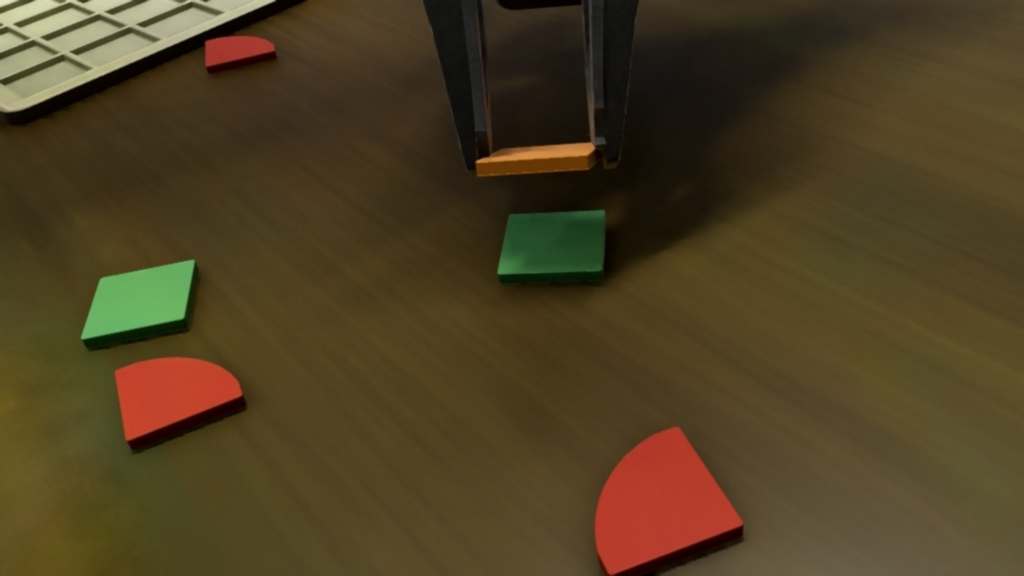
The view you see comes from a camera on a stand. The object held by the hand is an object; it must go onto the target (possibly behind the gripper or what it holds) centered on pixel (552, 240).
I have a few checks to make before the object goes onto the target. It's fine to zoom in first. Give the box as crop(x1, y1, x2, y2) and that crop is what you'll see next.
crop(410, 110, 690, 390)
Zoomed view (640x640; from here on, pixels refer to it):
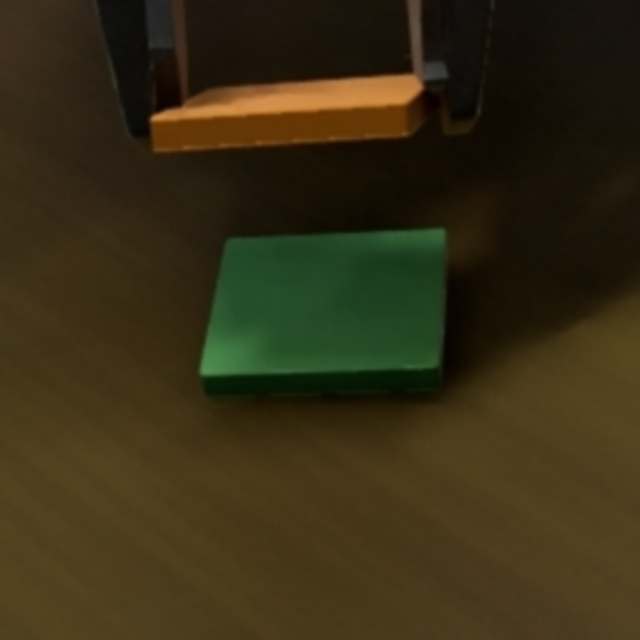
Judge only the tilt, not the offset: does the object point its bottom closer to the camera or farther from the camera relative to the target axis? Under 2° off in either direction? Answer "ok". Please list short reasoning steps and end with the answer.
If it were straight, the object would be seen about 59° from end-on
It's seen about 83° from end-on
Its rear end leans 83 - 59 = 24° farther from the camera, so its bottom points closer to the camera
Answer: closer
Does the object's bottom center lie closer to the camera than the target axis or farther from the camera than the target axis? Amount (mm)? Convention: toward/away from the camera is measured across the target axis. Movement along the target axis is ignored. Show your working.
Bottom at (304, 127), target at (326, 298)
Gap along the axis ≈ 23.1 mm
Pushed straight on, it lands at (328, 315)
Its miss has a component of 16.8 px closer to the camera
Scale that way ≈ 5.51 px/mm
Offset = 16.8 / 5.51 = 3.0 mm
Answer: closer, 3.0 mm
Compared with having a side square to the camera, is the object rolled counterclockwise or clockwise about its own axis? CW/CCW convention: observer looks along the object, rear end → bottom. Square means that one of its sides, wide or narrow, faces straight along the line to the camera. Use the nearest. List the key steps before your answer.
Across its bottom, its midline runs from (183, 135) to (428, 119)
Square to the camera, that would run from (179, 138) to (429, 116)
So it's rolled about 12° clockwise
Answer: clockwise
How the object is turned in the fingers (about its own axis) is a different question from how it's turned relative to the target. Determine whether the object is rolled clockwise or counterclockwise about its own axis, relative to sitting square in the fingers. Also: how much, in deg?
clockwise, 12°
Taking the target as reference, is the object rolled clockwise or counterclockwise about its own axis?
clockwise
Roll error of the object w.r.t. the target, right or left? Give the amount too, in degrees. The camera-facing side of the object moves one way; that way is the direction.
left, 4°
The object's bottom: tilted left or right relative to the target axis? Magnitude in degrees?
left, 3°
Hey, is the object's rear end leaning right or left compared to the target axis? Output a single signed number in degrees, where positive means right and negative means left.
+3
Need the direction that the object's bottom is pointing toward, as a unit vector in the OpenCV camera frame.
[0.09, 0.97, 0.24]
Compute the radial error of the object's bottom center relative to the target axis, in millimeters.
3.0 mm
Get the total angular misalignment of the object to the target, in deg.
24°
